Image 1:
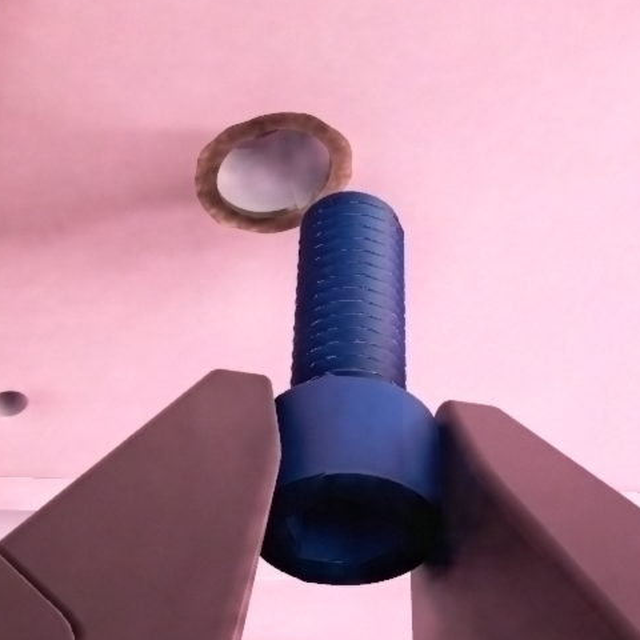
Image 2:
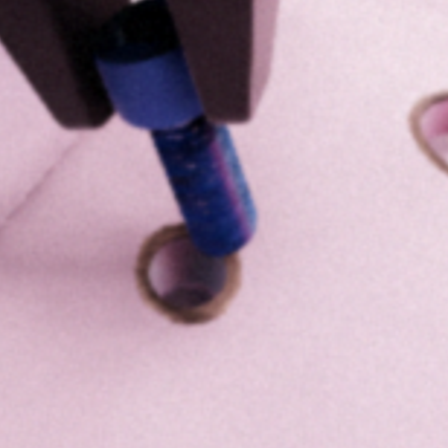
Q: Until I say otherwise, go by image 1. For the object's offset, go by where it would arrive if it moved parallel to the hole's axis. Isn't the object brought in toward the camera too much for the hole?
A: No
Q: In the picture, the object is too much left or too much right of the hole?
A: Too much right
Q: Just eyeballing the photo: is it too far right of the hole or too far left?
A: It's too far right.
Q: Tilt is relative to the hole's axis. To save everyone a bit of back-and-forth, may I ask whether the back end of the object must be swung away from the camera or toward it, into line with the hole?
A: Away
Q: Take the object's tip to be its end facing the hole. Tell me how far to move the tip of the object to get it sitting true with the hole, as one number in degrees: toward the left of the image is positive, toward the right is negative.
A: 15°
